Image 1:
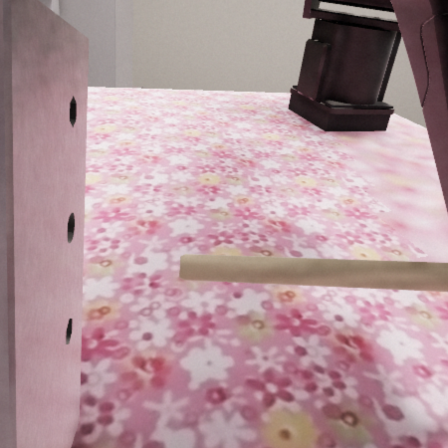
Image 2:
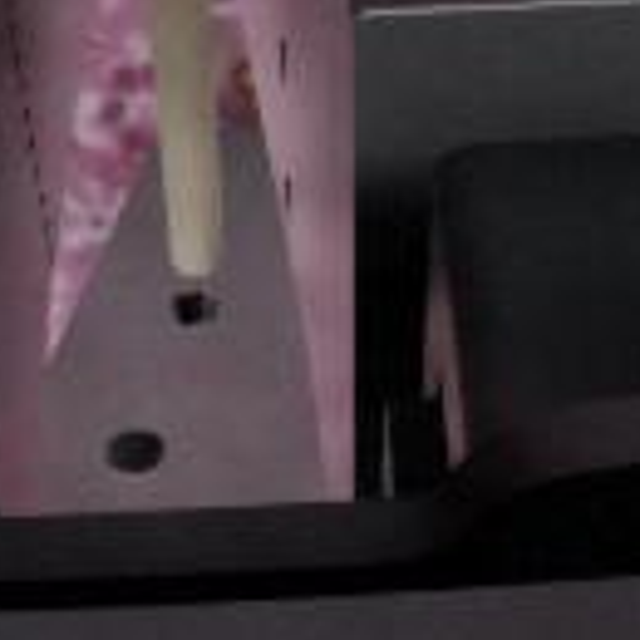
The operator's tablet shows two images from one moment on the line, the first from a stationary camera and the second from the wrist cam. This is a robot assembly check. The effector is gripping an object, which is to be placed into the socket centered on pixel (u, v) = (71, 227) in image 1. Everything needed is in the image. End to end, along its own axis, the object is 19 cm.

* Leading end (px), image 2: [197, 262]
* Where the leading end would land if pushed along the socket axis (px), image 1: [61, 261]
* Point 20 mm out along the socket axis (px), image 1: [182, 234]
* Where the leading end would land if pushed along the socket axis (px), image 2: [211, 430]
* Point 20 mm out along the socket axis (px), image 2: [114, 281]
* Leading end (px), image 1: [180, 266]
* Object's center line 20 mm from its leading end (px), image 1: [291, 271]

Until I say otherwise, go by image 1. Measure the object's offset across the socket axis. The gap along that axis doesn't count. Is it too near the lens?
Yes

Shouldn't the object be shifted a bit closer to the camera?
No
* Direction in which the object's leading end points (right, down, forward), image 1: [-0.99, -0.06, -0.13]
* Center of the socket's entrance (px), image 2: [134, 451]
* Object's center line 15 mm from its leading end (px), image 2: [187, 121]

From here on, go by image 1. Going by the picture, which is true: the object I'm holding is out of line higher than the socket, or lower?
lower
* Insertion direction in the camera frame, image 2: [0.02, 0.83, 0.56]

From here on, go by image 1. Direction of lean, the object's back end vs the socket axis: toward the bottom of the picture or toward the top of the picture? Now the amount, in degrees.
0°

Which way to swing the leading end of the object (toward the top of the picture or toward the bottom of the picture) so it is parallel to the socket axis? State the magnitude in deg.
0°
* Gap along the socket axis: 19.8 mm

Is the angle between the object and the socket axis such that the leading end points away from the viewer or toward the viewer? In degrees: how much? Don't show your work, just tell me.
1° away
